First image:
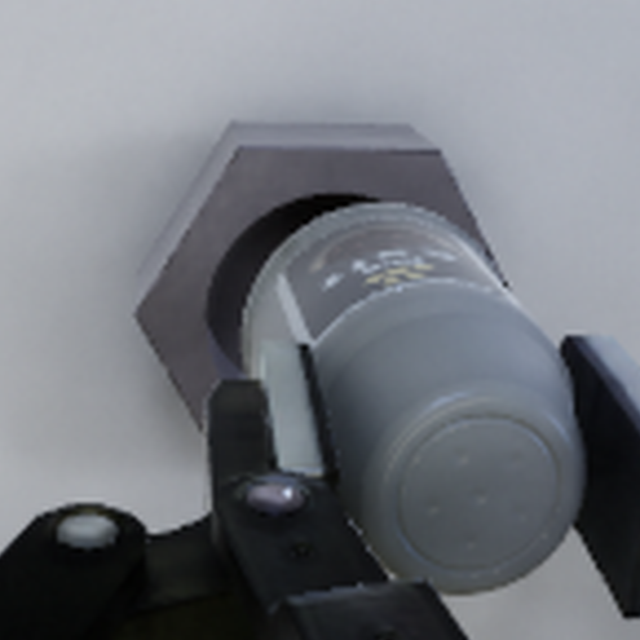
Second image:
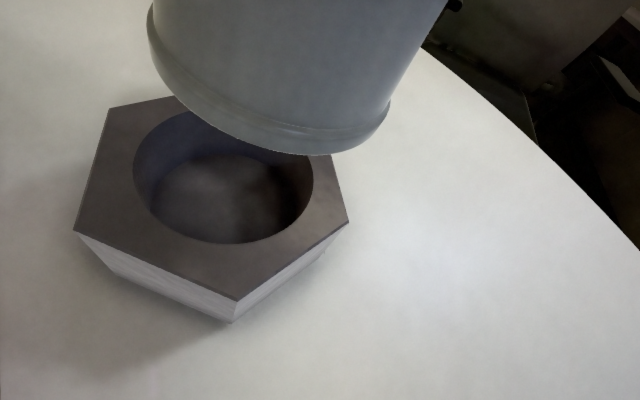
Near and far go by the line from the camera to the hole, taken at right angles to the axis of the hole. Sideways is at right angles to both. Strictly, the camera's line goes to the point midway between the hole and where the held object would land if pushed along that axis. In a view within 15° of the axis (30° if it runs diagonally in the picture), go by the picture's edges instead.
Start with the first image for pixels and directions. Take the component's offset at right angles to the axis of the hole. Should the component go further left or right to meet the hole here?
left

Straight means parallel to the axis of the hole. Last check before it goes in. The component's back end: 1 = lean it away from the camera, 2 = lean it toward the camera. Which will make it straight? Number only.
1

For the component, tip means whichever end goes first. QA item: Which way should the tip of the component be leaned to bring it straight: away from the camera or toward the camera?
The tip should be leaned 2.2° toward the camera.

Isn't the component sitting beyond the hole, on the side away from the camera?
No

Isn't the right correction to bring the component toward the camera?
No
